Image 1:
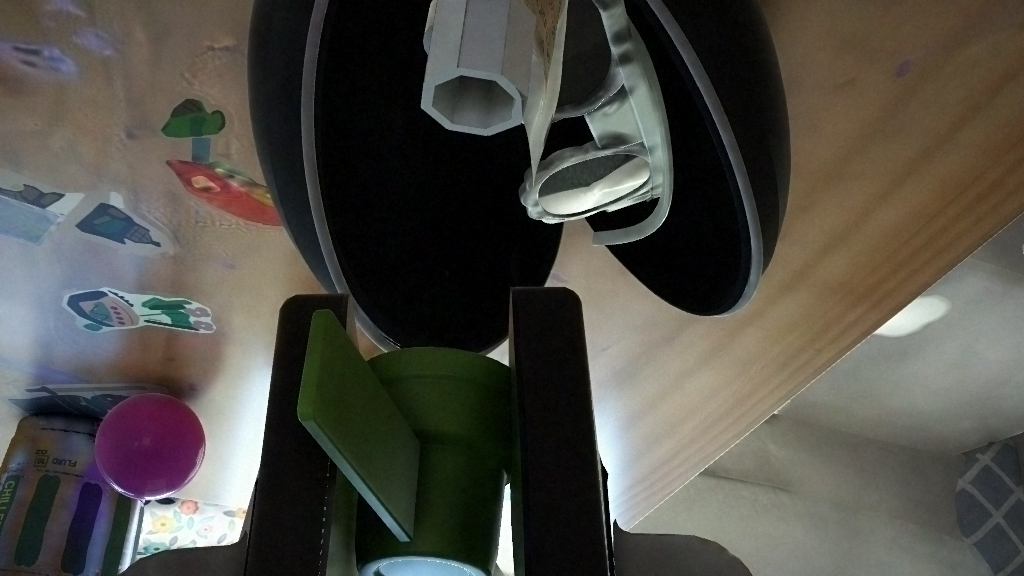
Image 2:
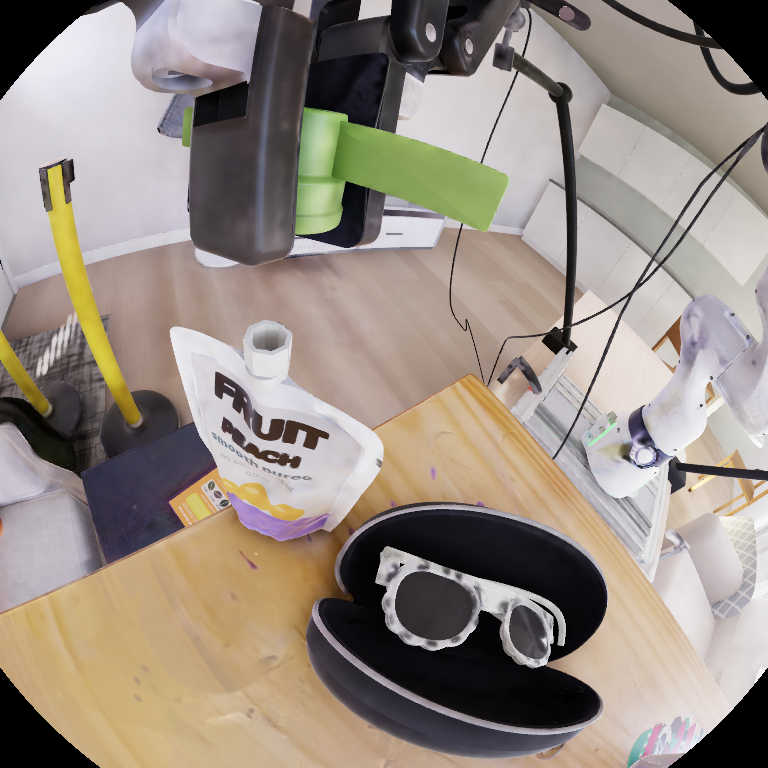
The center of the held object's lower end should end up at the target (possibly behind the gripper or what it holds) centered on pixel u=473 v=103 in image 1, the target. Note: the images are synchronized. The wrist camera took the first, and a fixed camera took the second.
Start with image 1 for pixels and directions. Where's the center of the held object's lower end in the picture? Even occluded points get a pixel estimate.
(440, 386)
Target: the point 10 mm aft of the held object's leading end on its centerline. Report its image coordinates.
(431, 477)
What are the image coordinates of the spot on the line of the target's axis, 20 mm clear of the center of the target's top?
(454, 256)
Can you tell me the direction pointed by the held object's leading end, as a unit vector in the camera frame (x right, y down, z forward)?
[0.05, -0.85, 0.53]
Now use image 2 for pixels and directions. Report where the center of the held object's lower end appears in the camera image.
(290, 216)
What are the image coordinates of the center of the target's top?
(268, 336)
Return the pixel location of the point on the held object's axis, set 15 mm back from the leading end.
(302, 136)
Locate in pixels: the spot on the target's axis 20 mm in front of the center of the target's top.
(272, 268)
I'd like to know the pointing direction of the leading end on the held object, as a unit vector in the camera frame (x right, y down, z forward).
[-0.25, 0.66, 0.71]
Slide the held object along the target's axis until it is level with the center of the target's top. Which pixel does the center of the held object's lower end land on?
(276, 344)
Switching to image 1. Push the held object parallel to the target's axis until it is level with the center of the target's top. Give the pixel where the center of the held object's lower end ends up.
(474, 121)
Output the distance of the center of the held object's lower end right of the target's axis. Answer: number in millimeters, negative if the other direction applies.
0.3
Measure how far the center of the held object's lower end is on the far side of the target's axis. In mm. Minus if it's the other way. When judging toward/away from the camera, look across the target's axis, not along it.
3.4
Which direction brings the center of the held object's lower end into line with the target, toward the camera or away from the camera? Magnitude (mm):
3.4 mm toward
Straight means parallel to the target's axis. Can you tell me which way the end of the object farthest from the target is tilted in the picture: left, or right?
Right
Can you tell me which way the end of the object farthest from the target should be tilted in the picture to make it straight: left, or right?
Left
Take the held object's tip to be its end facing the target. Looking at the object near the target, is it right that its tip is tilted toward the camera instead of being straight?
No
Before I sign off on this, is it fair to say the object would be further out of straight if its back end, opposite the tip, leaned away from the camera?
No
